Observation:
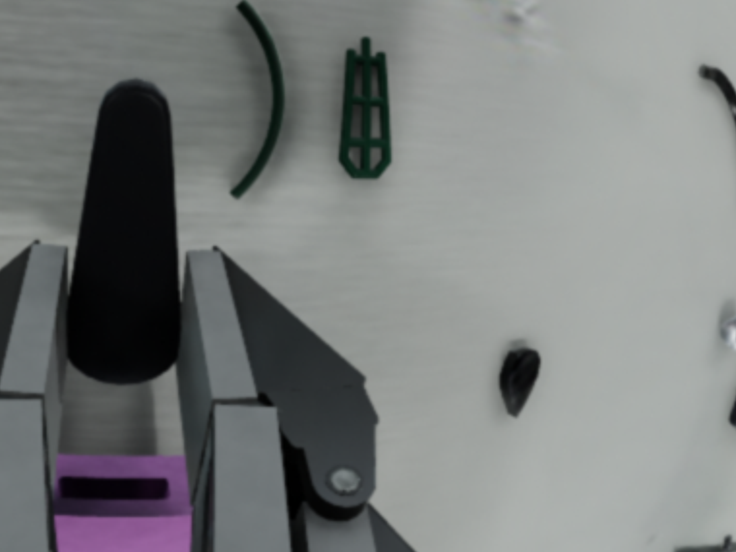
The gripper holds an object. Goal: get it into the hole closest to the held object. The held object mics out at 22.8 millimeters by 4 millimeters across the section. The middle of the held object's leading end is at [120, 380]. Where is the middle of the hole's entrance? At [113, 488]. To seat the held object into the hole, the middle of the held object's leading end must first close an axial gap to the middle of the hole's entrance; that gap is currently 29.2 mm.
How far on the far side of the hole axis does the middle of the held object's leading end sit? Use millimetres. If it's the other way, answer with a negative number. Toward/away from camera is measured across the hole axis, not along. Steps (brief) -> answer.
Leading end at [120, 380], hole at [113, 488]
Gap along the axis ≈ 29.2 mm
Pushed straight in, it lands at [114, 462]
Its miss has a component of 26.1 px away from the camera
Scale that way ≈ 3.31 px/mm
Offset = 26.1 / 3.31 = 7.9 mm
Final answer: +7.9

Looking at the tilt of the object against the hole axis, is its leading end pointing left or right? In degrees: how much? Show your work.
Leading end at [120, 380]
50 mm back along its center line: [129, 169]
If it were straight, that would be at [138, 160]
The difference has a component of 7.4 px left
At about 6.22 px/mm, that's 7.4 / 6.22 = 1.2 mm
Its rear end leans asin(1.2 / 50) = 1° that way, so its leading end points right
Final answer: right, 1°

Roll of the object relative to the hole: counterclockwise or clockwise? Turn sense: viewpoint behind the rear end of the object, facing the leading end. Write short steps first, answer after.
Across its leading end, its midline runs from [94, 379] to [146, 380]
Matched to the hole, that would run from [94, 379] to [146, 379]
So it's rolled about 2° clockwise
Final answer: clockwise

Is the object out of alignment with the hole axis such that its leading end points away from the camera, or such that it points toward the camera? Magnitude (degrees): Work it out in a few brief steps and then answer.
If it were straight, the object would be seen about 45° from end-on
It's seen about 41° from end-on
Its rear end leans 45 - 41 = 4° toward the camera, so its leading end points away from the camera
Final answer: away, 4°
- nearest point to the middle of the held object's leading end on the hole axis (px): [120, 407]
